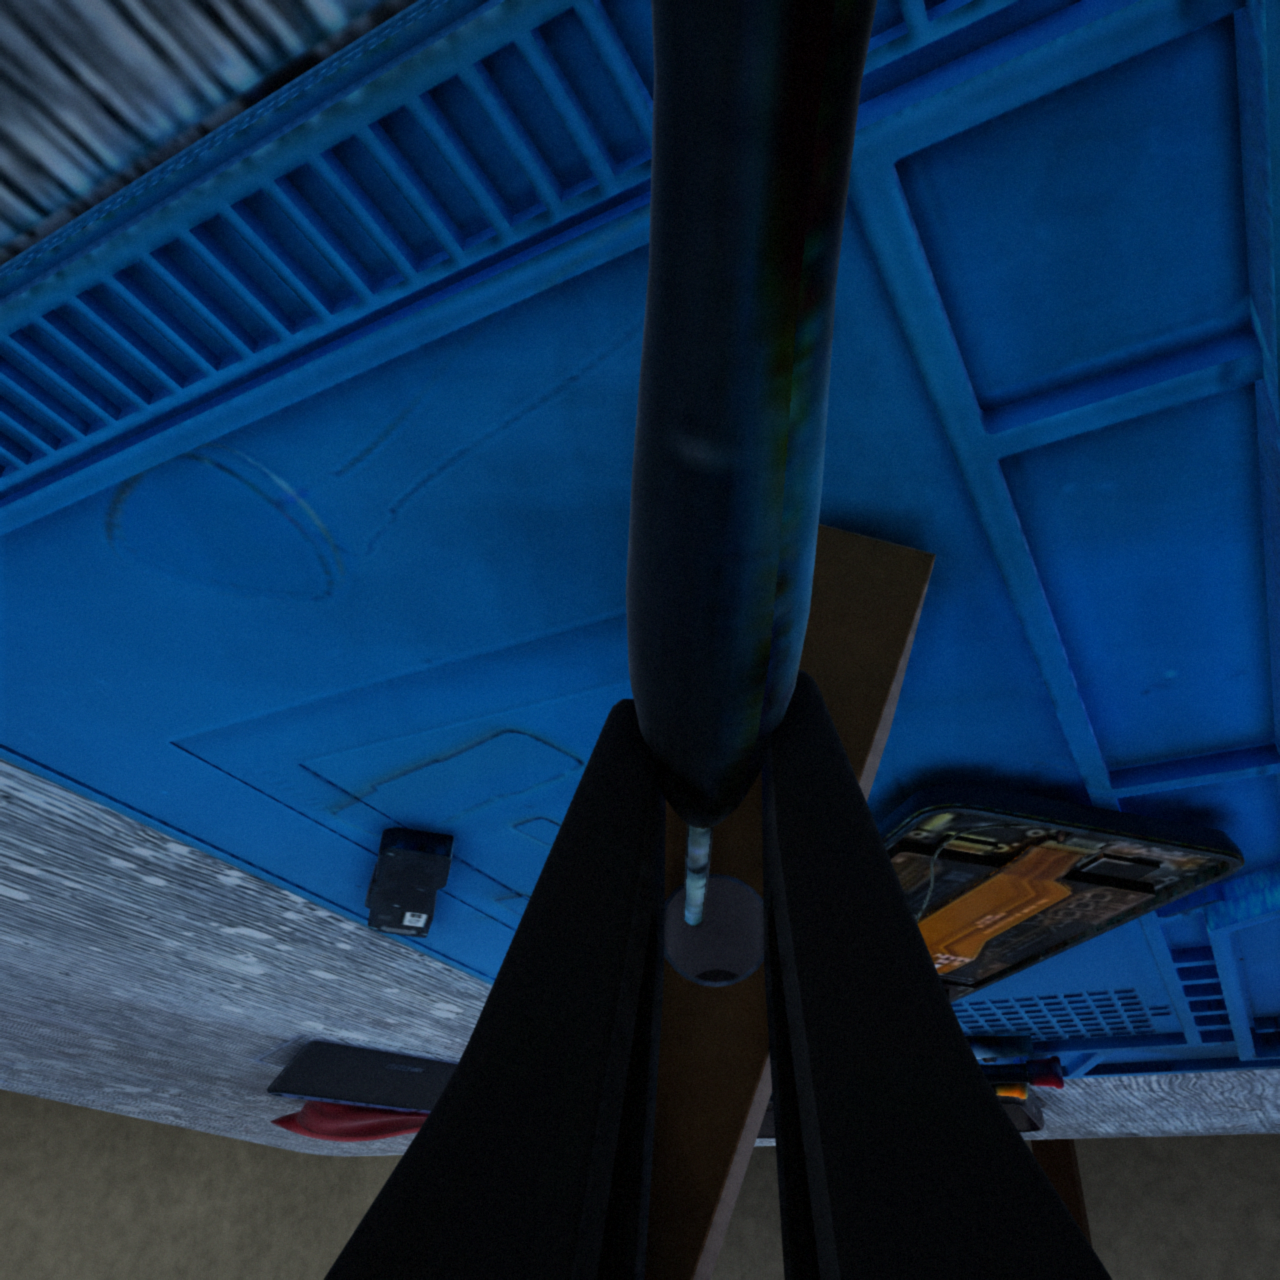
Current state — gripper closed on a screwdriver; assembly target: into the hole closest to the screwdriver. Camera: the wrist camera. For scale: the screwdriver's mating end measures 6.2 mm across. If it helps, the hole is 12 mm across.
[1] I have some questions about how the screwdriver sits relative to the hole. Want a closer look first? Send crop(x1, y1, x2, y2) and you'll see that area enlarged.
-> crop(560, 780, 830, 1050)
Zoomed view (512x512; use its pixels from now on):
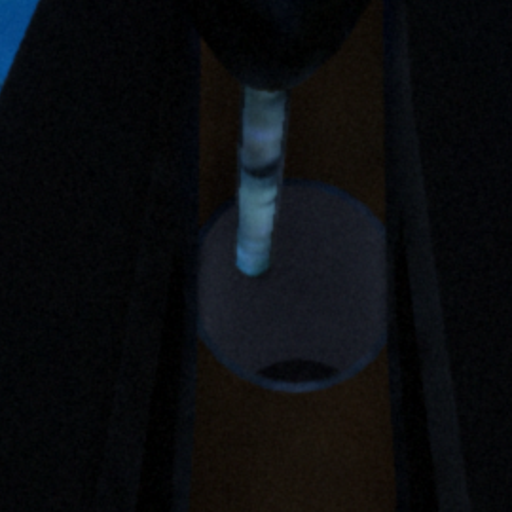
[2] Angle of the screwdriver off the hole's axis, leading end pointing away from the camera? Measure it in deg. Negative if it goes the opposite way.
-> +2
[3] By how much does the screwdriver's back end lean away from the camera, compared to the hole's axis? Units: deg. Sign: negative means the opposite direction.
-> -2
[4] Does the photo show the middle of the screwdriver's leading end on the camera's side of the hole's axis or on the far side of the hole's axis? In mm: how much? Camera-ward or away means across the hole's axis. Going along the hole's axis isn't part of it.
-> 1 mm to the far side
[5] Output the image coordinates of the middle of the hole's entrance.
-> [293, 281]
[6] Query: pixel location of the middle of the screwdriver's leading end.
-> [252, 270]
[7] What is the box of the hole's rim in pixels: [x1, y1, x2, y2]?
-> [193, 185, 394, 383]
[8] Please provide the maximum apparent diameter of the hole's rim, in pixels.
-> 201
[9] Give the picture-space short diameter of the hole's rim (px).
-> 196
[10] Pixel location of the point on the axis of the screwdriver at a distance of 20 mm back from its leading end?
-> [261, 151]
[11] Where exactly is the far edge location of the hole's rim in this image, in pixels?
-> [286, 185]
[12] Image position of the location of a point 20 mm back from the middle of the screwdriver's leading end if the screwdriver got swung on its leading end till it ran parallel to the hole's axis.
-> [240, 141]
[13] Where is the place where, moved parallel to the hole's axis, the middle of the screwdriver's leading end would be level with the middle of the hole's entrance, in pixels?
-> [252, 275]
